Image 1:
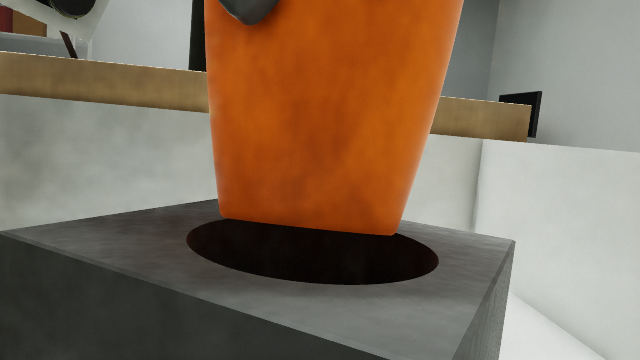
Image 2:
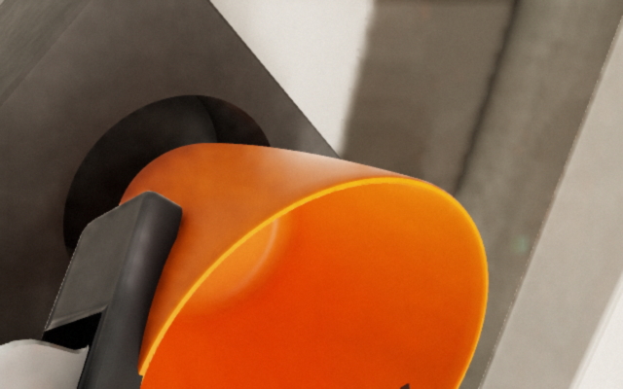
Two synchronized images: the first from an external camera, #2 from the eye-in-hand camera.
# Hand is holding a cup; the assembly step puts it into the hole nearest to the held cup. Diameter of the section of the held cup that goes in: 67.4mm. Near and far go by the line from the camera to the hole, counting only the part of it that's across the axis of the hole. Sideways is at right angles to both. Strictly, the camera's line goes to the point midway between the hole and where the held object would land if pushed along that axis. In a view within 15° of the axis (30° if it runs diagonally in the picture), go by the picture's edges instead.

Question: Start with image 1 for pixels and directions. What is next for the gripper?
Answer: Tilt the cup's rear end 11° toward the viewer, pivoting on its leading end. Shift the cup 2.0 mm to the right and 2.4 mm away from the viewer. Then guide it straight in.
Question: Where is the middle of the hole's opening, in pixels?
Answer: (313, 241)
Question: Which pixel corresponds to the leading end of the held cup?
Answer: (308, 226)
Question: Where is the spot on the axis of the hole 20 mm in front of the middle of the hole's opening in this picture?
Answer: (319, 174)
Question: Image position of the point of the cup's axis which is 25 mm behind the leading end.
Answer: (317, 141)
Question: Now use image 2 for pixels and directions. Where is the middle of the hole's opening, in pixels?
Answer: (186, 208)
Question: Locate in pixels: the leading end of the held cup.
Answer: (199, 220)
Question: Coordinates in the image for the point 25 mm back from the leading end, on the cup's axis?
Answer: (230, 254)
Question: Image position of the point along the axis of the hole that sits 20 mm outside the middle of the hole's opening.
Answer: (220, 234)
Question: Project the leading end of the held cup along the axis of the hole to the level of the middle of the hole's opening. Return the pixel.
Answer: (191, 214)
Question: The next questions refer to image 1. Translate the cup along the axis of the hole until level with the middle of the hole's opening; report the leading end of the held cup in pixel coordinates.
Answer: (306, 243)
